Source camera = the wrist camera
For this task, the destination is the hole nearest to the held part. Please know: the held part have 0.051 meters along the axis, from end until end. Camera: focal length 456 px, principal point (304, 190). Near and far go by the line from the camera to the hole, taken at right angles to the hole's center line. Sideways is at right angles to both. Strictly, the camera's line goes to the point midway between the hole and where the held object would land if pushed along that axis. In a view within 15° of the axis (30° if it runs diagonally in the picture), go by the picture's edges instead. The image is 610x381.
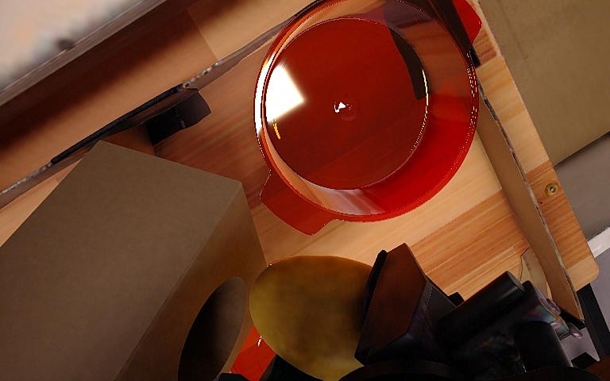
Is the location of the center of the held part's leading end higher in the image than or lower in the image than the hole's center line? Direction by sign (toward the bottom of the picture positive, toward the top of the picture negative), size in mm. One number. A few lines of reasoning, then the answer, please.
Leading end at (253, 288), hole at (215, 336)
Gap along the axis ≈ 5.4 mm
Pushed straight in, it lands at (237, 281)
Its miss has a component of 58.2 px toward the top of the picture
Scale that way ≈ 3.63 px/mm
Offset = 58.2 / 3.63 = 16.0 mm
So: -16.0
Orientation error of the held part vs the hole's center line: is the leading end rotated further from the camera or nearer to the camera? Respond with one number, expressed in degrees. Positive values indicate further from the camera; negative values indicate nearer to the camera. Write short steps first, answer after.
Leading end at (253, 288)
30 mm back along its center line: (353, 323)
If it were straight, that would be at (351, 324)
The difference has a component of 1.3 px further from the camera
At about 0.54 px/mm, that's 1.3 / 0.54 = 2.4 mm
Its tail end leans asin(2.4 / 30) = 5° that way, so its leading end points nearer to the camera
So: -5
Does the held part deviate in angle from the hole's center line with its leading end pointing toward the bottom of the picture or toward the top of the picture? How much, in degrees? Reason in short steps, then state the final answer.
Leading end at (253, 288)
30 mm back along its center line: (353, 323)
If it were straight, that would be at (351, 324)
The difference has a component of 2.6 px toward the top of the picture
At about 3.78 px/mm, that's 2.6 / 3.78 = 0.7 mm
Its tail end leans asin(0.7 / 30) = 1° that way, so its leading end points toward the bottom of the picture
So: Down, 1°
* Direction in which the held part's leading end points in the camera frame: [-0.94, -0.27, 0.22]
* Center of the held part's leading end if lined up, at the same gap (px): (232, 343)
